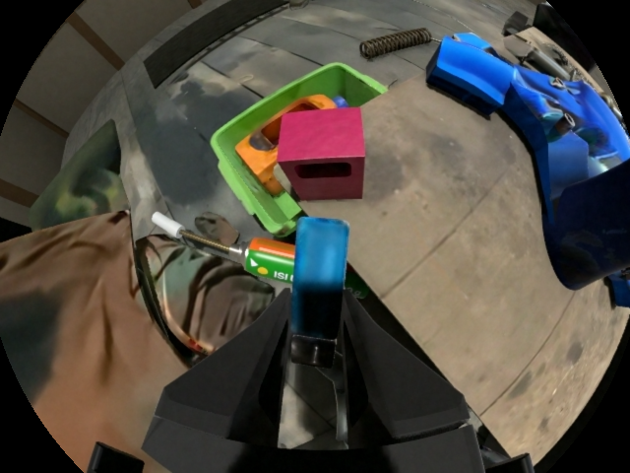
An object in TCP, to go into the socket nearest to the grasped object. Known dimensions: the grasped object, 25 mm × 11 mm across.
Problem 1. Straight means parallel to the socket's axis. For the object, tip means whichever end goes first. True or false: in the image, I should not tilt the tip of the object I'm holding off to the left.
False
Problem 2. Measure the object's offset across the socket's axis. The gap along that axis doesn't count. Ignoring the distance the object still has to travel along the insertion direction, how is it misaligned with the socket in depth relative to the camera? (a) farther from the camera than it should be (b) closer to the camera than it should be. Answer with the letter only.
b
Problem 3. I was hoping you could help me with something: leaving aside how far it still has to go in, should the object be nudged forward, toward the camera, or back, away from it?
back
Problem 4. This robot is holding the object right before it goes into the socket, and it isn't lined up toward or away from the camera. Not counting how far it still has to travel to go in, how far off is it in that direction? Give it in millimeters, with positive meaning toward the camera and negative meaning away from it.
+4 mm
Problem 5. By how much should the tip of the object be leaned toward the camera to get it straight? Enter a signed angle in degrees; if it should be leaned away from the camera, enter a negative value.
-13°
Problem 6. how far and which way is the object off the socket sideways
1 mm right
